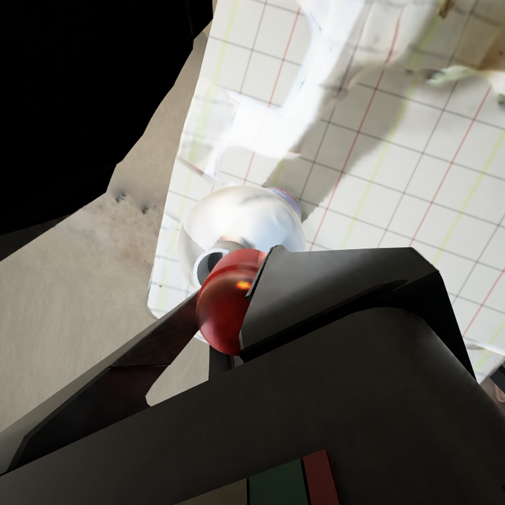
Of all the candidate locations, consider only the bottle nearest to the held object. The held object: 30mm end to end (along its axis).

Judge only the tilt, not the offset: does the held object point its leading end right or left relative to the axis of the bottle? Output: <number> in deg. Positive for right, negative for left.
-5

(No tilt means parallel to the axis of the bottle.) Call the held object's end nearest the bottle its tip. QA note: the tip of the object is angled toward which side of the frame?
Left

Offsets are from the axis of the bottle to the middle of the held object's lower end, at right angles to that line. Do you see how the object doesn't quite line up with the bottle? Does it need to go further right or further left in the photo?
It needs to go further left.

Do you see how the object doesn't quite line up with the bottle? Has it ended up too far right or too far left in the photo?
It's ended up too far right.

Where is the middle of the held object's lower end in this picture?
(248, 282)

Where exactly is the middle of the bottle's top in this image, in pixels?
(219, 274)

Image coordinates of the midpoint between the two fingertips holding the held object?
(246, 279)

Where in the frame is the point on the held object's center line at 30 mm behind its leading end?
(238, 320)

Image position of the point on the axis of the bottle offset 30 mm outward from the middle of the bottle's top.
(192, 304)

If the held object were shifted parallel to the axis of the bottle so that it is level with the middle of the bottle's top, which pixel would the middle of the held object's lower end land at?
(251, 277)
